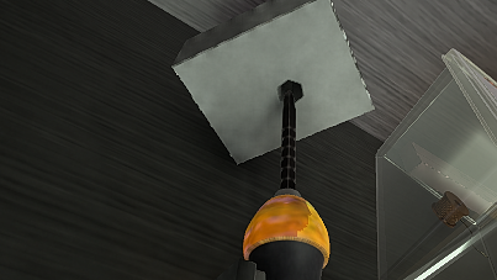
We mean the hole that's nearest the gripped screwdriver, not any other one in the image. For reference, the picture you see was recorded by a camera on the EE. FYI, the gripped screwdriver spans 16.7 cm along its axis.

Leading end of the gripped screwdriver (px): (289, 90)
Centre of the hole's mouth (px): (290, 92)
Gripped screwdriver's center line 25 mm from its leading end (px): (288, 131)
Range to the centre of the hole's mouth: 18.9 cm
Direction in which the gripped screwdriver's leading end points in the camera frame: [0.00, -0.70, 0.71]
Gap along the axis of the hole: 2.1 mm
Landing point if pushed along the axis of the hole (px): (289, 88)
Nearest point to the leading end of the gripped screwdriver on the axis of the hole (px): (290, 94)
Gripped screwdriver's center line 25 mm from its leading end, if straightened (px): (290, 119)
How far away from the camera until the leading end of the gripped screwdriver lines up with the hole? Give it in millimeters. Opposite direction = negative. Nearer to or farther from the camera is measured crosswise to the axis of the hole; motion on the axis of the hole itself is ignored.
+1.6
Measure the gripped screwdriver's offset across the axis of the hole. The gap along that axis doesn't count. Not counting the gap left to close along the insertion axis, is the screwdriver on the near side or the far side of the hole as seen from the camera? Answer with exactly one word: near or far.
near
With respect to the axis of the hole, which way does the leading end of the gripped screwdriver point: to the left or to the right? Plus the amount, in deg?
Right, 2°
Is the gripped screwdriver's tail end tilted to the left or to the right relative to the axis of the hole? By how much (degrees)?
Left, 2°
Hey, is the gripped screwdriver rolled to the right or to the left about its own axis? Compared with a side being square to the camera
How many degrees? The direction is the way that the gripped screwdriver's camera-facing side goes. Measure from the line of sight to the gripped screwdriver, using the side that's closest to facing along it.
Left, 13°
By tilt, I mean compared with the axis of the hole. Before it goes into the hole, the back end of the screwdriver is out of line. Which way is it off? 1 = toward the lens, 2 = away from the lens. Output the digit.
2
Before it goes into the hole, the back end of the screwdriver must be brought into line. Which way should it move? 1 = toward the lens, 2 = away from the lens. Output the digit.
1
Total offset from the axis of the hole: 1.7 mm
